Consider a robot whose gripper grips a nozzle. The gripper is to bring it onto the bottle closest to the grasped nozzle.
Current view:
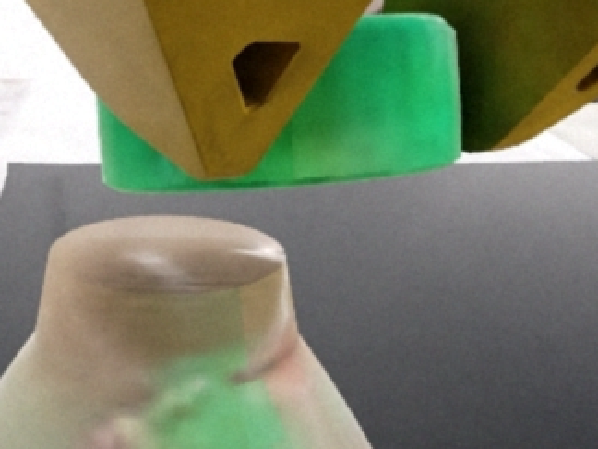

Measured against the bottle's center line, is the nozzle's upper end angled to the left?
Yes
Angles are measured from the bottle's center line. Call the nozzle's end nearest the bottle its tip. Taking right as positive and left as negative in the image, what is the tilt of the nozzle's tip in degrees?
6°
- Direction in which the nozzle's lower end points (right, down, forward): [0.07, 0.96, 0.27]
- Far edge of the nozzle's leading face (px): (276, 165)
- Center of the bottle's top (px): (167, 251)
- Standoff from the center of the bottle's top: 10.9 mm
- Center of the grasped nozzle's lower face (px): (280, 175)
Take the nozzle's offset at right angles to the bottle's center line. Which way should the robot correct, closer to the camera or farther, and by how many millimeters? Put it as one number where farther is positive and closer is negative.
+10.2 mm
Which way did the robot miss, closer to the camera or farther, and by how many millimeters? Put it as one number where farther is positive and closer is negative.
-10.2 mm
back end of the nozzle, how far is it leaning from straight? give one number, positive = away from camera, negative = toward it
+12°
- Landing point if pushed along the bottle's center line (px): (274, 289)
